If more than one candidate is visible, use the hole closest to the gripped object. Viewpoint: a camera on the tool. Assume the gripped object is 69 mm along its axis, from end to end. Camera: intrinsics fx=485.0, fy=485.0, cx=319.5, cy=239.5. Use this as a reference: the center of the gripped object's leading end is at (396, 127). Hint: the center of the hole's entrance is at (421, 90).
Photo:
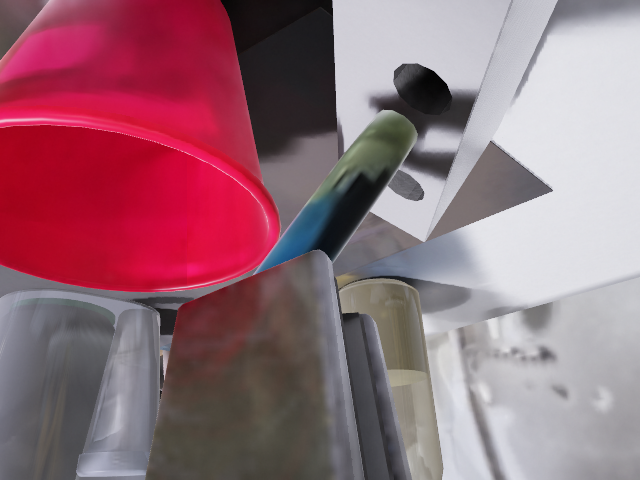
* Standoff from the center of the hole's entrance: 6.7 mm
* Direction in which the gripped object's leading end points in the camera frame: [0.56, -0.77, 0.31]
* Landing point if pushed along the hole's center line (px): (413, 104)
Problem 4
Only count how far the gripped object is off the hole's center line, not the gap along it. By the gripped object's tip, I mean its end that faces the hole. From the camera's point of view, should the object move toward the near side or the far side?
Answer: Toward the near side.
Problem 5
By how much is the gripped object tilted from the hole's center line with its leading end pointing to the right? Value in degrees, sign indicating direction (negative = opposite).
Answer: 0
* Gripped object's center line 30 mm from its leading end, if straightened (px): (312, 241)
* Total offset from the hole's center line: 5.2 mm
